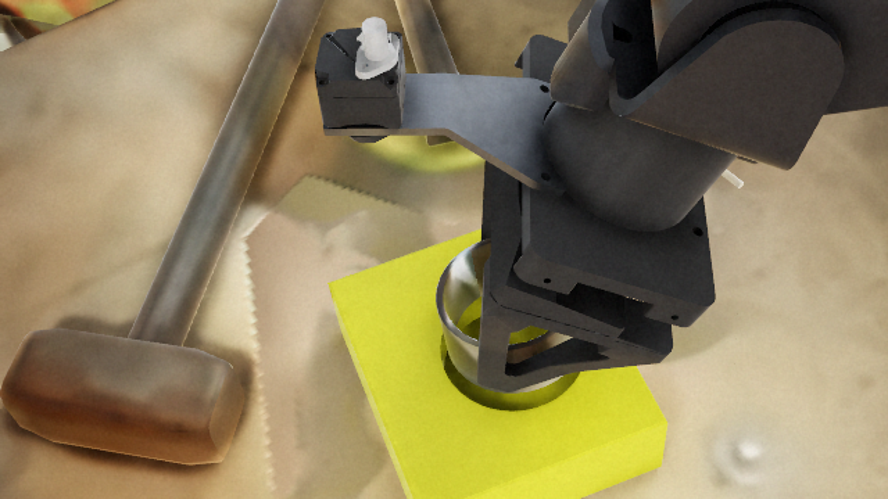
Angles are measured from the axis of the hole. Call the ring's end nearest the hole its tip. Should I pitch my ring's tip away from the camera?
Yes.
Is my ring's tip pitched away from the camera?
No.
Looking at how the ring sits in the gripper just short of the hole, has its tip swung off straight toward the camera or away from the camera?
Its tip has swung 4° toward the camera.
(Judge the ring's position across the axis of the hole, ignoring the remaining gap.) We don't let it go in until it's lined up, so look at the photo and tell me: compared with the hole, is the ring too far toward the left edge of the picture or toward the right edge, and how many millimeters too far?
Toward the right edge, 1.4 mm
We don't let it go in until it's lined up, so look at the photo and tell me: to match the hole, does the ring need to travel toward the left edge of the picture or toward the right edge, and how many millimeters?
Toward the left edge, 1.4 mm
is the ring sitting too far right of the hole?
yes
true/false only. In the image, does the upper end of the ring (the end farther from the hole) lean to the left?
true
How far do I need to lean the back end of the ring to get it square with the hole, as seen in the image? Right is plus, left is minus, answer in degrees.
4°
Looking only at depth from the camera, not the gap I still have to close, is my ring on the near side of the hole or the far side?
It's on the far side.
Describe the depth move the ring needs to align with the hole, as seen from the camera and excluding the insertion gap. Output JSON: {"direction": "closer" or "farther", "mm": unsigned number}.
{"direction": "closer", "mm": 2.8}
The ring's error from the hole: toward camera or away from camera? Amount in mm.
Away from camera, 2.8 mm.
